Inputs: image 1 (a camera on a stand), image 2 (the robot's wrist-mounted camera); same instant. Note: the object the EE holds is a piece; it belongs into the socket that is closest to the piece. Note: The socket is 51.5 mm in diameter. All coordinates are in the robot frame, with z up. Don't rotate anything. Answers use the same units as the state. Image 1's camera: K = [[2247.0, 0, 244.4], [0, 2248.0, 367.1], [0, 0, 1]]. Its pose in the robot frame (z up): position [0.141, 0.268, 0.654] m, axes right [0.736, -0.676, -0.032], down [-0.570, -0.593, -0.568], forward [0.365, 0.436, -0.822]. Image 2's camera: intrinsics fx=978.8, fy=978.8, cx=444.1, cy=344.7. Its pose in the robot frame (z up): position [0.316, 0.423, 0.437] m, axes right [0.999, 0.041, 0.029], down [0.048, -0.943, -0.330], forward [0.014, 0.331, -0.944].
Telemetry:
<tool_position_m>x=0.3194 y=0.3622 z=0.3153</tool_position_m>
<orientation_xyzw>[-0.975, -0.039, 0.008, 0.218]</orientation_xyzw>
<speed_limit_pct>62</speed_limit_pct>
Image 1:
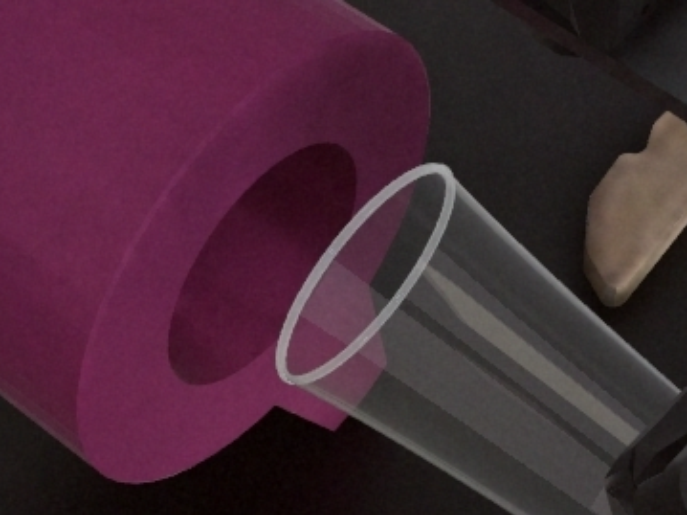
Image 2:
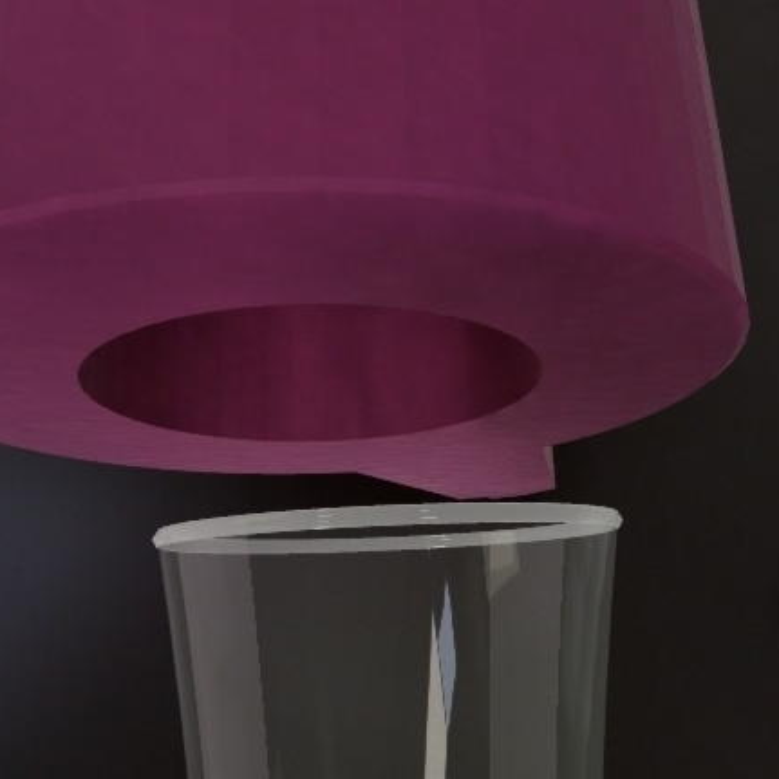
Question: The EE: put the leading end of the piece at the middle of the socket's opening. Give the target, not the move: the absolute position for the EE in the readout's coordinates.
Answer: x=0.3099 y=0.3781 z=0.3110
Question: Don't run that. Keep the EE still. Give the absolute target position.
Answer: x=0.3194 y=0.3622 z=0.3153
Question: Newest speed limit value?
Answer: 62%
